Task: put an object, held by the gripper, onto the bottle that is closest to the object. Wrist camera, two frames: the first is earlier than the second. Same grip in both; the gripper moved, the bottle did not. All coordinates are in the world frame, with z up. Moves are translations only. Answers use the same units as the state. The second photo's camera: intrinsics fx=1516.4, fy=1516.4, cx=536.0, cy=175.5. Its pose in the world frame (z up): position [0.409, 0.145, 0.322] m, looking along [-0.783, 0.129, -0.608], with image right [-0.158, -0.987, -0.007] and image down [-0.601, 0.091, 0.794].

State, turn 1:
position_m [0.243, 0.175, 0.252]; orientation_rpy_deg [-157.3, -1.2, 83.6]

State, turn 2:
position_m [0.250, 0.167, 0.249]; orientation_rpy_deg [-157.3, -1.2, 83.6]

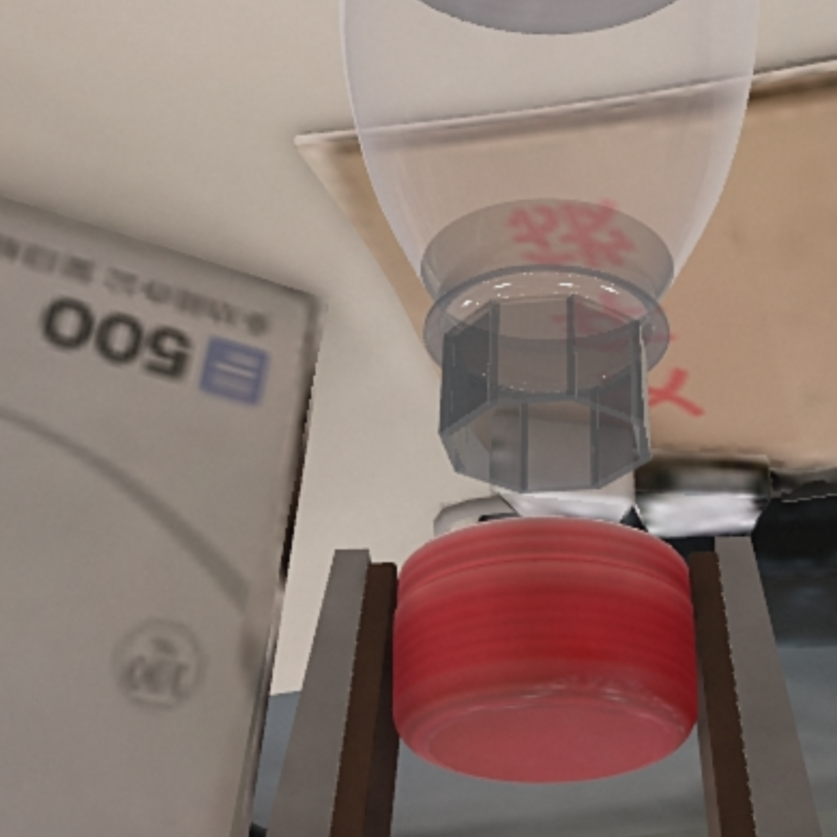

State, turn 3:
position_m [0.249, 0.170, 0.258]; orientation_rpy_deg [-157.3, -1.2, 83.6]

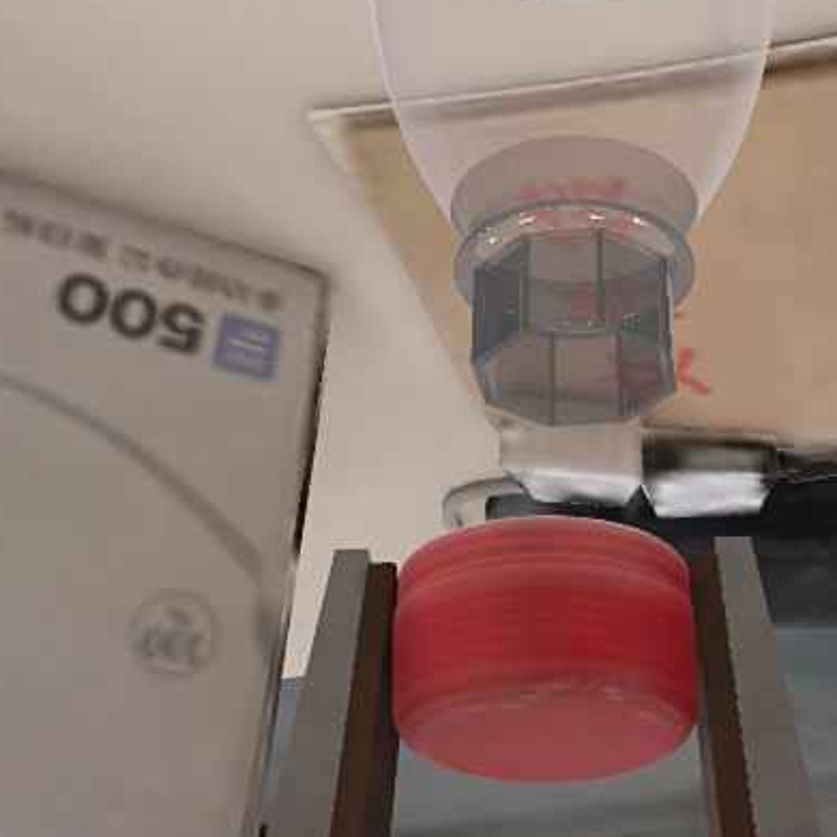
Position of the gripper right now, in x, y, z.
[0.249, 0.170, 0.258]
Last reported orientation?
[-157.3, -1.2, 83.6]
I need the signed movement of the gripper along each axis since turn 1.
[0.006, -0.005, 0.006]
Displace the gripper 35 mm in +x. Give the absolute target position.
[0.284, 0.170, 0.258]
